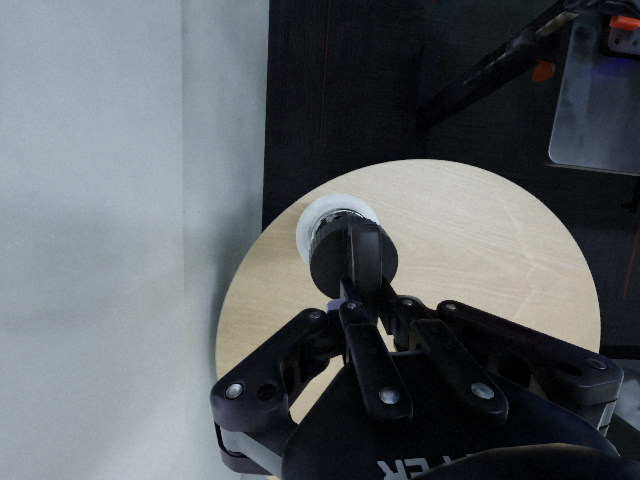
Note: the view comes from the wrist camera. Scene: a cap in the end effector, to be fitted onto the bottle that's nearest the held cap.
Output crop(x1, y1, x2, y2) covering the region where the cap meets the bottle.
crop(260, 170, 410, 320)
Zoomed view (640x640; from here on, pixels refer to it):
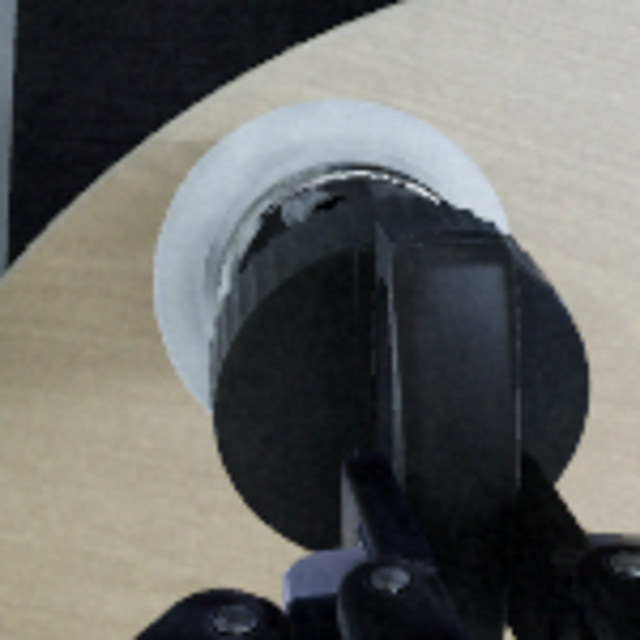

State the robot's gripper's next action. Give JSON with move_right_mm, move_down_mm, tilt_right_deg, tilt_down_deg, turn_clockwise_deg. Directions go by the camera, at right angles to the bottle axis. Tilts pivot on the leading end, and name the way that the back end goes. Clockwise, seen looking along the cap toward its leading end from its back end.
{"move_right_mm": -2.6, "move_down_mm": -8.1, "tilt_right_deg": -1, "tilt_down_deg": -17, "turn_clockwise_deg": 0}
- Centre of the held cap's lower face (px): (384, 359)
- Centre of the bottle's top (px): (357, 305)
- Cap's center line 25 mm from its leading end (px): (407, 425)
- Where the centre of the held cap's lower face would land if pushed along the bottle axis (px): (368, 342)
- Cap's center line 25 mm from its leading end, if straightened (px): (407, 386)
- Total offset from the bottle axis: 0.85 cm
